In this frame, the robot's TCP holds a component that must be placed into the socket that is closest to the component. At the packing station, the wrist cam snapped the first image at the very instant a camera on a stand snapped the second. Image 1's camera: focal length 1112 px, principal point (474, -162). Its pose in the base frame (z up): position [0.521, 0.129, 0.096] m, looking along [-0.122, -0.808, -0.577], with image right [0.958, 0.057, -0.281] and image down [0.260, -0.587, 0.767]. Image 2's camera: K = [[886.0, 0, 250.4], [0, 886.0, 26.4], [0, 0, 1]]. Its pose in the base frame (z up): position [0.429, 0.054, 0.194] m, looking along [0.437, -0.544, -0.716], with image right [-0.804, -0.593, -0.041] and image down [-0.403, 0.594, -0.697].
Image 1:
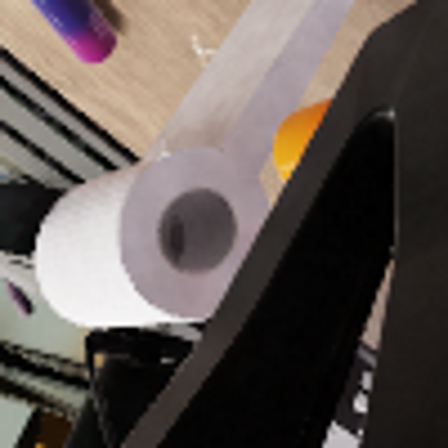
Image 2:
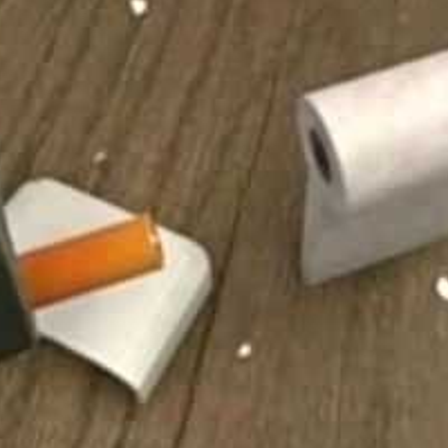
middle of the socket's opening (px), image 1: (199, 230)
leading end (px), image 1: (307, 153)
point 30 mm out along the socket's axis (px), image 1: (298, 208)
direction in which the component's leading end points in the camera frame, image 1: [-0.65, 0.37, 0.66]
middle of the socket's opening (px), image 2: (320, 156)
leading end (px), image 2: (158, 240)
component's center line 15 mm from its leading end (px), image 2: (76, 266)
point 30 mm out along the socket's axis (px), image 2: (164, 207)
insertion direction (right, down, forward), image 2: [0.94, -0.27, 0.21]
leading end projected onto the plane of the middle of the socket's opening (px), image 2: (325, 184)
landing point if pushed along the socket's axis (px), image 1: (199, 184)

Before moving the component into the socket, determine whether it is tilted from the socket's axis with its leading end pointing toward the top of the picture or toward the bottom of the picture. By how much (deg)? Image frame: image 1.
1 degree down

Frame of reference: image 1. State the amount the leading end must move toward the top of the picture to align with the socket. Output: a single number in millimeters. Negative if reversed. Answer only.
-5.9

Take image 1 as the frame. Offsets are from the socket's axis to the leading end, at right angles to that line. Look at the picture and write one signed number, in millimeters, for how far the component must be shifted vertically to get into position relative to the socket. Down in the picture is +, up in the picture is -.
+5.9 mm

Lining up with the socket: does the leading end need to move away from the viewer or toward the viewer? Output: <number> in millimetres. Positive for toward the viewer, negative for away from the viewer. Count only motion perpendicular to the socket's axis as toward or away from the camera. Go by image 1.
1.2

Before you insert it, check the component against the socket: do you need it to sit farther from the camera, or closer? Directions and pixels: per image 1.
Closer

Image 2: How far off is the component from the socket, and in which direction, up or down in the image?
5.1 mm down

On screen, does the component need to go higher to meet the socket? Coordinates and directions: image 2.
Yes

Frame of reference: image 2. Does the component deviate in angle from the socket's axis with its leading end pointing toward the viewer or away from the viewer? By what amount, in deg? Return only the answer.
6 degrees toward

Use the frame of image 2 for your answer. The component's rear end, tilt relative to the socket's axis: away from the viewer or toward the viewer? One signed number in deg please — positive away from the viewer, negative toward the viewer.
6
